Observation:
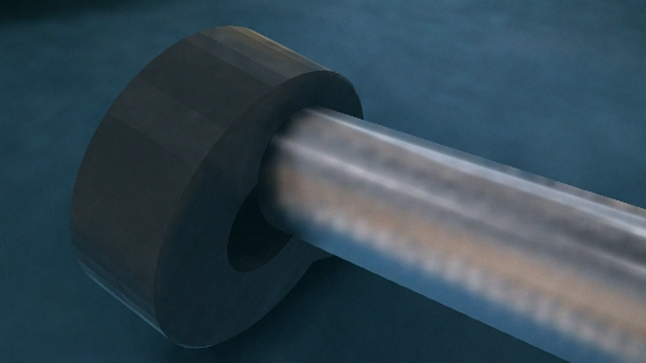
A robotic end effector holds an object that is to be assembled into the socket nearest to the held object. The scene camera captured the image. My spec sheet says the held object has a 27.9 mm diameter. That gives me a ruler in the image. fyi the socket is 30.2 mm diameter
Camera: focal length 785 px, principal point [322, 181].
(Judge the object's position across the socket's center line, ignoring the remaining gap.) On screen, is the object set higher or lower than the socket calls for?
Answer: higher
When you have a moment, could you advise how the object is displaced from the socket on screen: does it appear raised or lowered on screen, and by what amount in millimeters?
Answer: Raised, 12.4 mm
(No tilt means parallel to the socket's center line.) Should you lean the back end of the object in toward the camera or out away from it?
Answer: away
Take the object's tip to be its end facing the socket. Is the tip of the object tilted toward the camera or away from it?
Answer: away
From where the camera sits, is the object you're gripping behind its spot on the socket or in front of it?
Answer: In front
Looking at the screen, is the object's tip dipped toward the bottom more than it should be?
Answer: Yes
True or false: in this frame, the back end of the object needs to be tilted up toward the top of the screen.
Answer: False
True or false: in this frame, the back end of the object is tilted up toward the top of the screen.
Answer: True
